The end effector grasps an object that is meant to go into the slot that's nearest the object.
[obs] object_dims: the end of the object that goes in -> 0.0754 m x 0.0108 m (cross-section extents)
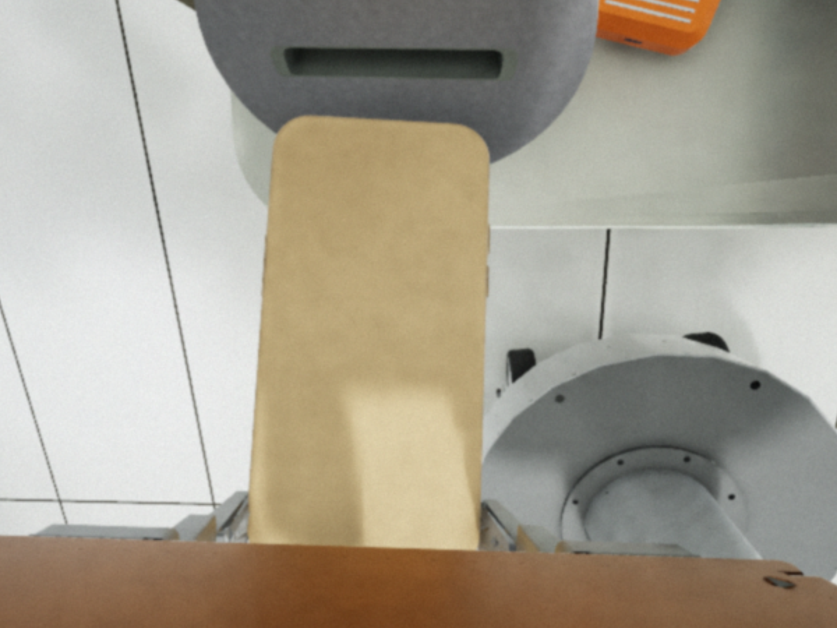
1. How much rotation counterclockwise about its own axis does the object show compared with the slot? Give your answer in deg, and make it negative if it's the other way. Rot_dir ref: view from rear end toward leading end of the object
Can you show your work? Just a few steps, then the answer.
Across its leading end, its midline runs from (296, 120) to (469, 130)
Matched to the slot, that would run from (298, 128) to (470, 122)
So it's rolled about 8° clockwise
So: -8
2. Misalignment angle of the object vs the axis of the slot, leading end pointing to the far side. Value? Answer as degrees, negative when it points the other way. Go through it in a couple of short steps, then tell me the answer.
Leading end at (383, 125)
50 mm back along its center line: (376, 262)
If it were straight, that would be at (364, 259)
The difference has a component of 2.4 px to the far side
At about 1.3 px/mm, that's 2.4 / 1.3 = 1.8 mm
Its rear end leans asin(1.8 / 50) = 2° that way, so its leading end points to the near side
So: -2
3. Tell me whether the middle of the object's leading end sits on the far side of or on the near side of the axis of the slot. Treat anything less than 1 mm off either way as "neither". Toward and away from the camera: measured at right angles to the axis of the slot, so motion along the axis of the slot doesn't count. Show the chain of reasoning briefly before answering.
Leading end at (383, 125), slot at (391, 63)
Gap along the axis ≈ 20.7 mm
Pushed straight in, it lands at (390, 73)
Its miss has a component of 10.0 px to the far side
Scale that way ≈ 2.3 px/mm
Offset = 10.0 / 2.3 = 4.3 mm
So: far side
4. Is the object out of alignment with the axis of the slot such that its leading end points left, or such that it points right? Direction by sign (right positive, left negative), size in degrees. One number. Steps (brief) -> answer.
Leading end at (383, 125)
50 mm back along its center line: (376, 262)
If it were straight, that would be at (364, 259)
The difference has a component of 11.8 px right
At about 2.94 px/mm, that's 11.8 / 2.94 = 4.0 mm
Its rear end leans asin(4.0 / 50) = 5° that way, so its leading end points left
So: -5
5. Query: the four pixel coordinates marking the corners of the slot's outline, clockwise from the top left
(281, 47), (504, 50), (500, 79), (290, 75)
